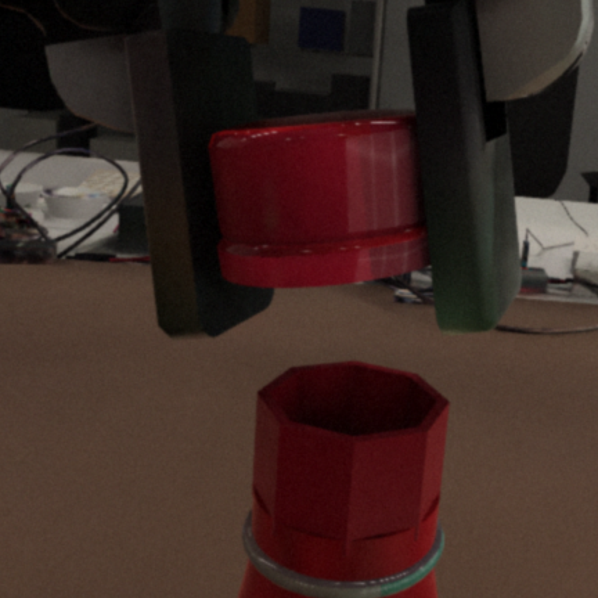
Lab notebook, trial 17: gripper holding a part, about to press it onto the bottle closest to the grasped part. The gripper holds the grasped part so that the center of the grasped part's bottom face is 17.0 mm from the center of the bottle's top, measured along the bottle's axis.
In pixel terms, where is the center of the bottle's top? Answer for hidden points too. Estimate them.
[354, 396]

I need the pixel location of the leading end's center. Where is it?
[339, 258]

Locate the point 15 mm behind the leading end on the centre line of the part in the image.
[326, 138]

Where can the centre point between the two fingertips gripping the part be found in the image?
[350, 312]

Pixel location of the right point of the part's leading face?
[455, 246]

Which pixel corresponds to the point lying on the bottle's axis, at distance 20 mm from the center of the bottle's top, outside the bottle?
[366, 243]

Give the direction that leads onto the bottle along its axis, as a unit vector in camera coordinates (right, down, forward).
[-0.09, 0.97, 0.21]

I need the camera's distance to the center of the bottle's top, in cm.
10.4 cm

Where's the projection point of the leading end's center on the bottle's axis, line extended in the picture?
[364, 267]

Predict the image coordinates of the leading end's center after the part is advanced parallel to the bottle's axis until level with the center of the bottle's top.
[330, 383]

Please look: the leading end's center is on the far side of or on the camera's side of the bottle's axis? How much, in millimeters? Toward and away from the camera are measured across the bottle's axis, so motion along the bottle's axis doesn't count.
Far side, 3.6 mm

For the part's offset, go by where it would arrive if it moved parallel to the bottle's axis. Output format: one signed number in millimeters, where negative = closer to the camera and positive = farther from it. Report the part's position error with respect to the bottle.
3.6

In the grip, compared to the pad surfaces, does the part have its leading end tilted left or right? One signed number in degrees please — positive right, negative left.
0

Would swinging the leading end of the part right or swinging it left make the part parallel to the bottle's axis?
Left

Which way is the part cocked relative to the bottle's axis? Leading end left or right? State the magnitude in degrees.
Right, 10°

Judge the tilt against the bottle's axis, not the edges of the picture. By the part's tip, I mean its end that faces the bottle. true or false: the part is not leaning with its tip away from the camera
true

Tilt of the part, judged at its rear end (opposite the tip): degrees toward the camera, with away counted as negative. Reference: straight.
-3°

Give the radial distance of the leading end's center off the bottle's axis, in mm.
4.8 mm
